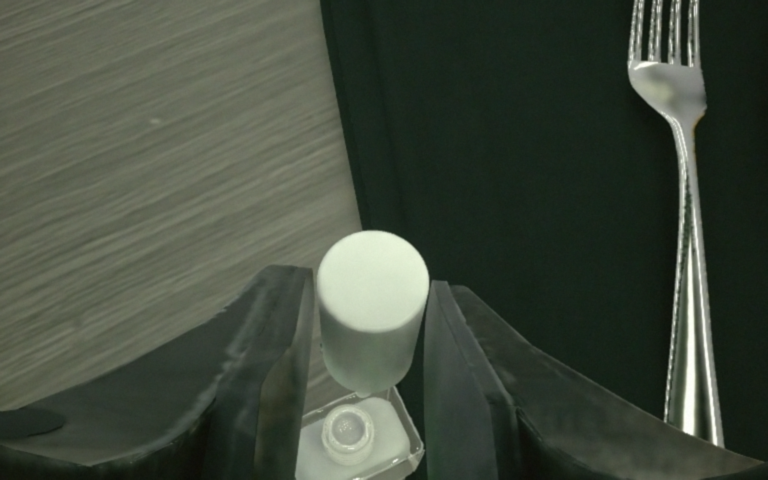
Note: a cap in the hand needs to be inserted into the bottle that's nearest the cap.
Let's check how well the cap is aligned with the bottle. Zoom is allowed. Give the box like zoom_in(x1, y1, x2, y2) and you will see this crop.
zoom_in(290, 330, 440, 480)
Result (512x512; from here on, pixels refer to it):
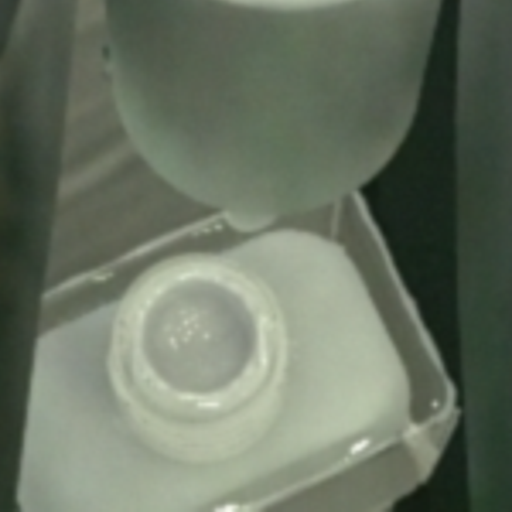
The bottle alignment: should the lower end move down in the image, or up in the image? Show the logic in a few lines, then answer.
Lower end at x=255, y=213, bottle at x=198, y=334
Gap along the axis ≈ 18.3 mm
Pushed straight in, it lands at x=253, y=288
Its miss has a component of 46.6 px up in the image
Scale that way ≈ 15.18 px/mm
Offset = 46.6 / 15.18 = 3.1 mm
Answer: Down
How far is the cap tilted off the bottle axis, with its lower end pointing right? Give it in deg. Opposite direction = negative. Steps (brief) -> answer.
Lower end at x=255, y=213
30 mm back along its center line: x=267, y=47
If it were straight, that would be at x=259, y=49
The difference has a component of 8.1 px right
At about 19.98 px/mm, that's 8.1 / 19.98 = 0.4 mm
Its upper end leans asin(0.4 / 30) = 1° that way, so its lower end points left
Answer: -1
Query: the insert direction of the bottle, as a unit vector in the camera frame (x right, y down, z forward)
[-0.03, 0.44, 0.90]
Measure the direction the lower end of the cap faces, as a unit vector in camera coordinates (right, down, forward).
[-0.04, 0.45, 0.89]
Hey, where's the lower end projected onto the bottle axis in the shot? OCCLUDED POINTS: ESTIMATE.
x=195, y=263
